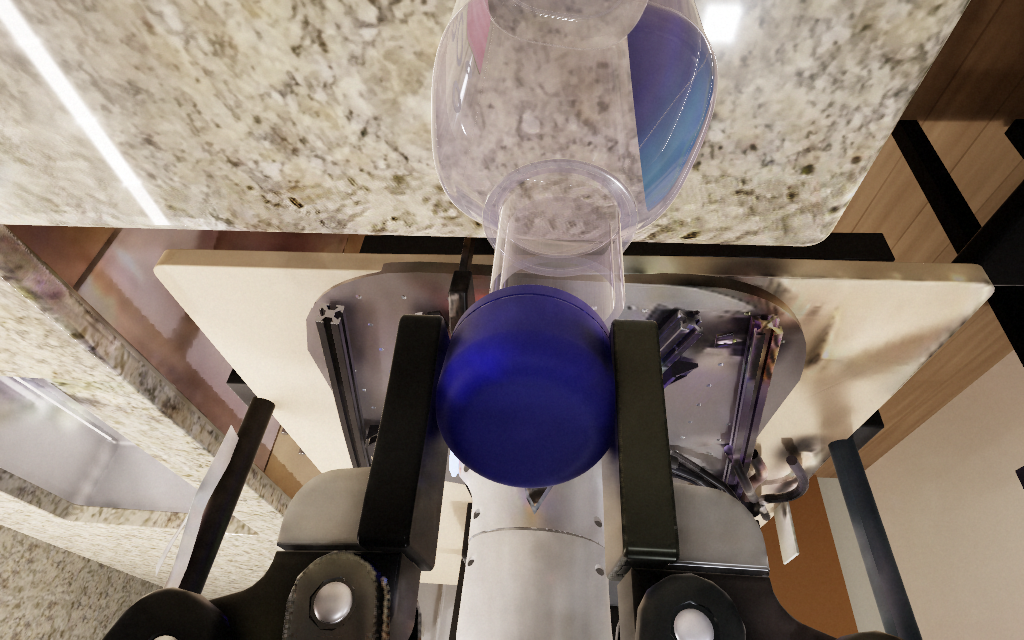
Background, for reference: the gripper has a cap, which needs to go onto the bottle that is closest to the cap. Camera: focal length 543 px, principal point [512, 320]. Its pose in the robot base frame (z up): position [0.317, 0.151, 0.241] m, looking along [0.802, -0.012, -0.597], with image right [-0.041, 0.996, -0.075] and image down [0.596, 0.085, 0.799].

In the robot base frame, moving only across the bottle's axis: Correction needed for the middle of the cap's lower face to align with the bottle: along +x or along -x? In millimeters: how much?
6.3 mm -x

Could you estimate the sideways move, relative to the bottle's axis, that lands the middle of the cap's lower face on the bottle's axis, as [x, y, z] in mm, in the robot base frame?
[-6.3, 3.8, 0.0]

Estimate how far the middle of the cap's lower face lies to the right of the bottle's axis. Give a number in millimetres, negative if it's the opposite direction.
-4.2

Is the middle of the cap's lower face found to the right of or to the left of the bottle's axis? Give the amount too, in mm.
4.2 mm left

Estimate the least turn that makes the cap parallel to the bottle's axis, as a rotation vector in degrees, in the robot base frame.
[-2, 25, 0]

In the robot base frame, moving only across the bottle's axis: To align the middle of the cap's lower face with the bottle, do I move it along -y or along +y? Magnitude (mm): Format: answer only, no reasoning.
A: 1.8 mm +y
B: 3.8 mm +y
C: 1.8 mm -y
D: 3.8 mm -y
B

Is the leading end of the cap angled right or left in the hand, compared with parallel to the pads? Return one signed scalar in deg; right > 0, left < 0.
0

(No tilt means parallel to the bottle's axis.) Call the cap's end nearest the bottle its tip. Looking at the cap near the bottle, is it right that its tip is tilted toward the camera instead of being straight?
No

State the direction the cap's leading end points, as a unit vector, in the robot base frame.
[0.43, 0.03, -0.90]

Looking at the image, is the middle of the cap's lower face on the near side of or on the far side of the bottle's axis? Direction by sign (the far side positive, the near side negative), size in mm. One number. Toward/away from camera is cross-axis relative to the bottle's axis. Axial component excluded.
6.1
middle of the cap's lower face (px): [531, 359]
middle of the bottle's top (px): [556, 301]
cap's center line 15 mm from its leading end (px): [526, 407]
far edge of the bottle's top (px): [553, 340]
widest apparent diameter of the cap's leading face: 165 px
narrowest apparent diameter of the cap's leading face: 140 px
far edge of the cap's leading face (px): [528, 424]
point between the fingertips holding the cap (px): [530, 344]
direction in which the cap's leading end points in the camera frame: [0.08, -0.46, 0.88]
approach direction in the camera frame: [0.07, -0.80, 0.60]
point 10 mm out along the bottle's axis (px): [554, 346]
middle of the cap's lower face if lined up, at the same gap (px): [555, 341]
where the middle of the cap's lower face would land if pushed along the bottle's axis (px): [533, 320]
